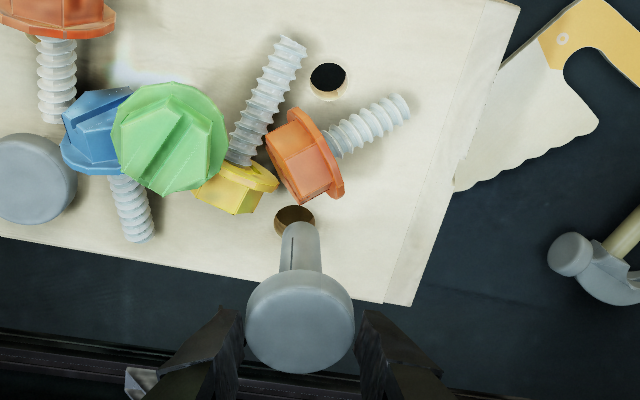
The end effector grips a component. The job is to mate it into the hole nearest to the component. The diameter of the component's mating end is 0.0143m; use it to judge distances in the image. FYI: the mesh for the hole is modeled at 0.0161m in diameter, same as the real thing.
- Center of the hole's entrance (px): (294, 223)
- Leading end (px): (300, 237)
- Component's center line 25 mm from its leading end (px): (300, 275)
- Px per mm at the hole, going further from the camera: 2.3
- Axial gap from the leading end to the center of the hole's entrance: 7.7 mm
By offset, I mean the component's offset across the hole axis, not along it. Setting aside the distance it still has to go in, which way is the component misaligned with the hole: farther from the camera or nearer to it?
Farther
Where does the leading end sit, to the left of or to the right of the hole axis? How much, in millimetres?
Right, 2.5 mm
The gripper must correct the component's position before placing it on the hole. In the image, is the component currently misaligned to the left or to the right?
To the right
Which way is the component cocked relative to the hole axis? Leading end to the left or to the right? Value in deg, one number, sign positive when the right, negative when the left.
0
